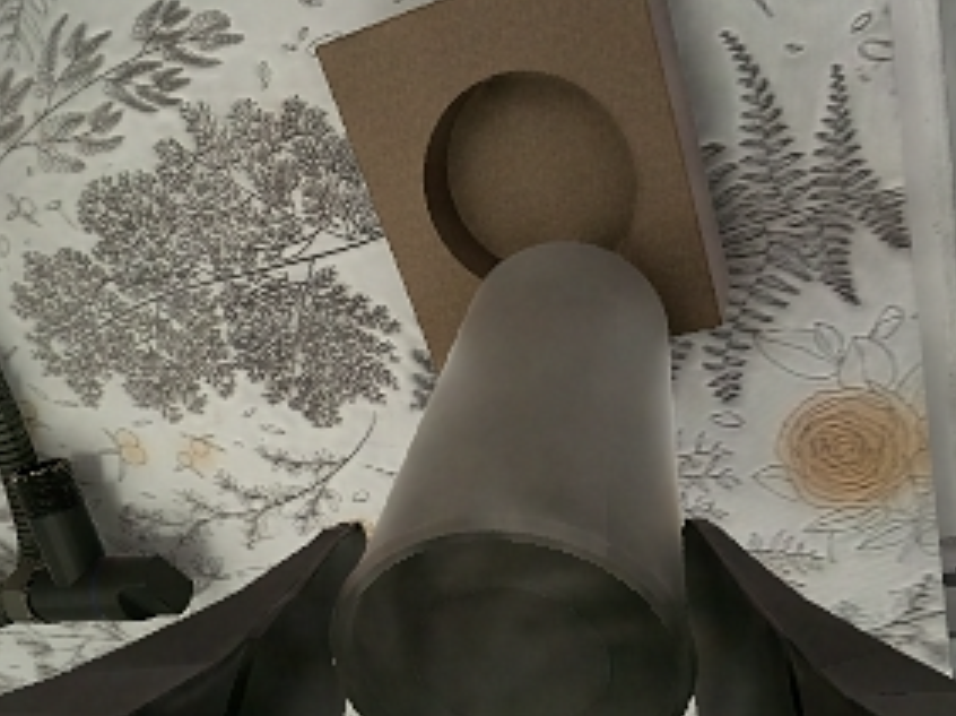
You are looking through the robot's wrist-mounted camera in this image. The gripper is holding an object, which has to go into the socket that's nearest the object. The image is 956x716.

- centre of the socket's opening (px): [527, 189]
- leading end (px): [566, 336]
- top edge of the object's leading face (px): [568, 239]
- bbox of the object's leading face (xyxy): [468, 240, 666, 422]
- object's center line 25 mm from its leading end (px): [558, 383]
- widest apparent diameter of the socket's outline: 227 px
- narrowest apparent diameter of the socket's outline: 210 px
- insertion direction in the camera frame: [0.24, -0.46, 0.85]
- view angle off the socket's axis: 18.9 deg
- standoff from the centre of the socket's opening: 7.3 mm
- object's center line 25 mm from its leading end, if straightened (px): [543, 377]
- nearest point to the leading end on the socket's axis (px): [519, 196]
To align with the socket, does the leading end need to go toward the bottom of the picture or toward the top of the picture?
up
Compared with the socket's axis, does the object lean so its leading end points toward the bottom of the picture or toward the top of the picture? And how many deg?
up, 2.7 deg
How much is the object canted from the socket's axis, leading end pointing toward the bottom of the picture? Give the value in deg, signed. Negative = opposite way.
-2.7
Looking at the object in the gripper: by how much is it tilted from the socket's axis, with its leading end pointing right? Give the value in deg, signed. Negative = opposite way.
-7.8
